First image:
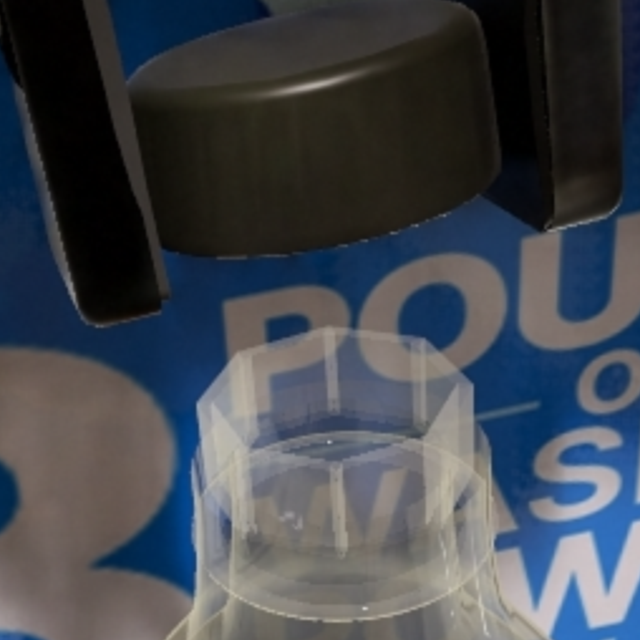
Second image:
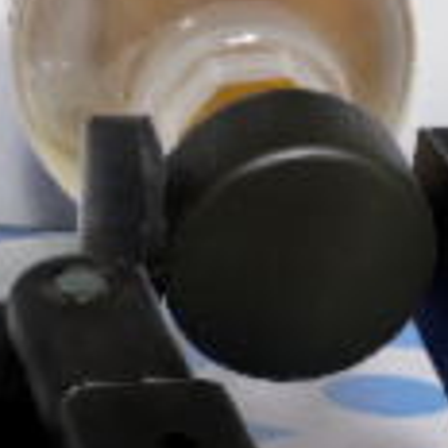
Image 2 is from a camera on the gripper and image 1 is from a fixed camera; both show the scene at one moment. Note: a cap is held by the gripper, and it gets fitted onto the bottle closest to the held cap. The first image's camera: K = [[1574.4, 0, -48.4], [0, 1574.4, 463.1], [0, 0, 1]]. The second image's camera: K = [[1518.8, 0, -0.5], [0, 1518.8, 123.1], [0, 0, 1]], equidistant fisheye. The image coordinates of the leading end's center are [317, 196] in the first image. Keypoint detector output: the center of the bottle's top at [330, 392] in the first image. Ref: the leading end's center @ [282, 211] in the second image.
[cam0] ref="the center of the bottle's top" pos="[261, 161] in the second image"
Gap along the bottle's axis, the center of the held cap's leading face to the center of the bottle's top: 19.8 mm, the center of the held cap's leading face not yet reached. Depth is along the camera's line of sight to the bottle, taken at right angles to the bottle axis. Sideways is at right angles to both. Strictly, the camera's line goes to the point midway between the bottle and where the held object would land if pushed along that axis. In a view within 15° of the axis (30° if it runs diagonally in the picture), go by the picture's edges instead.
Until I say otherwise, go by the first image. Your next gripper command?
Tilt the cap's tail end 5.3° to the right and 9.7° toward the viewer, pivoting on its leading end. Then slide it straight on.
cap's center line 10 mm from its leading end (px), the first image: [299, 80]
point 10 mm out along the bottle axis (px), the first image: [325, 297]
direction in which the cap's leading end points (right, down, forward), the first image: [0.24, 0.89, 0.39]
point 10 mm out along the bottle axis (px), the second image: [270, 184]
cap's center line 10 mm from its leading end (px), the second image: [296, 256]
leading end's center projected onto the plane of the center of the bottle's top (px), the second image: [262, 163]
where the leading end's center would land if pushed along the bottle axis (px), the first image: [328, 391]
